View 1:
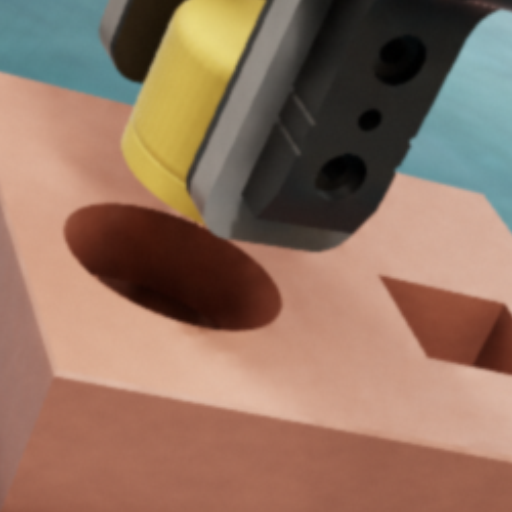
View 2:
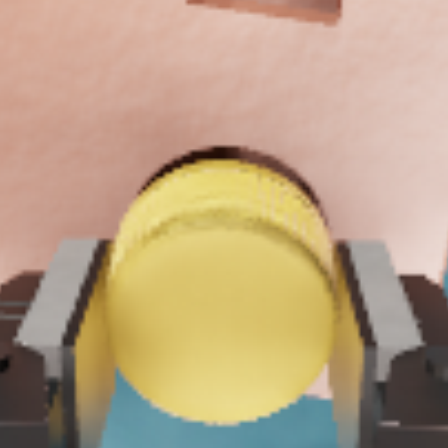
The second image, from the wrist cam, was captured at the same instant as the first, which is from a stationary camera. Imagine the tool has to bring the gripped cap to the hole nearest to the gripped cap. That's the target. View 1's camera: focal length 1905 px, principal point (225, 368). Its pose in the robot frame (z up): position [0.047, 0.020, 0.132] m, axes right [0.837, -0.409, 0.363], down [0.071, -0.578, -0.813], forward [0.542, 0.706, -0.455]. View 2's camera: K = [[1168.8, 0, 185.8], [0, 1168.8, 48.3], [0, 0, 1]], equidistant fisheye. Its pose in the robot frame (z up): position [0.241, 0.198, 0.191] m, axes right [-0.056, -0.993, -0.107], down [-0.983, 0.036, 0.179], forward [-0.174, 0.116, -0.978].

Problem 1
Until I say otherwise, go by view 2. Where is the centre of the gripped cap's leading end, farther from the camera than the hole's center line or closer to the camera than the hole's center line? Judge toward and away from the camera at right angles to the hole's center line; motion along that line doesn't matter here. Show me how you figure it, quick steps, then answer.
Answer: View 2: leading end at (222, 263), hole at (227, 246)
View 1: leading end at (229, 178), hole at (174, 264)
Let g be the gap along the axis, d the offset away from view 2's camera, and s the offset to the right in view 2
s ≈ -0.1 mm
In view 2 it looks 2.6 mm out along the axis: 0.35 g + 0.94 d = 2.6
In view 1 it looks 13.5 mm out along the axis: 0.91 g - 0.15 d - 0.39 s = 13.5
Solving: g = 14.4 mm, d = -2.6 mm
=> Closer
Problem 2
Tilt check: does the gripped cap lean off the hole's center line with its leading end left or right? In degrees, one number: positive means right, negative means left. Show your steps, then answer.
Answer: Leading end at (222, 263)
20 mm back along its center line: (221, 325)
If it were straight, that would be at (210, 320)
The difference has a component of 11.9 px right
At about 8.05 px/mm, that's 11.9 / 8.05 = 1.5 mm
Its rear end leans asin(1.5 / 20) = 4° that way, so its leading end points left
=> -4
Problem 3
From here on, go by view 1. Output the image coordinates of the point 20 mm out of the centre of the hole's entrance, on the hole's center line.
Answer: (227, 137)
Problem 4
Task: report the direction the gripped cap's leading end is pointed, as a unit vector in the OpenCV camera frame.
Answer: [-0.36, 0.77, 0.52]
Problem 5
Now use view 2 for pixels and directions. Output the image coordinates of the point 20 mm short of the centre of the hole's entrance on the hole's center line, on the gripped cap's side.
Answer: (216, 295)
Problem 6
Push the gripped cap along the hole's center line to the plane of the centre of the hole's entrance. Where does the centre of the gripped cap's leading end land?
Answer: (229, 230)
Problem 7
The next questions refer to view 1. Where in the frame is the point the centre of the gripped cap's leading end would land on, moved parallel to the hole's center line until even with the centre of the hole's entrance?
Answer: (191, 268)
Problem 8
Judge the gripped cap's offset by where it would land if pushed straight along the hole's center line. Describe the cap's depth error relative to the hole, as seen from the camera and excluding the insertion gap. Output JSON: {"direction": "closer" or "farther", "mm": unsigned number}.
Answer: {"direction": "farther", "mm": 1.0}
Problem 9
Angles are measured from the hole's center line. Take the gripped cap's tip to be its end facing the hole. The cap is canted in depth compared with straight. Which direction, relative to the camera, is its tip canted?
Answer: Away from the camera
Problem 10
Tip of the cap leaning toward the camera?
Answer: No
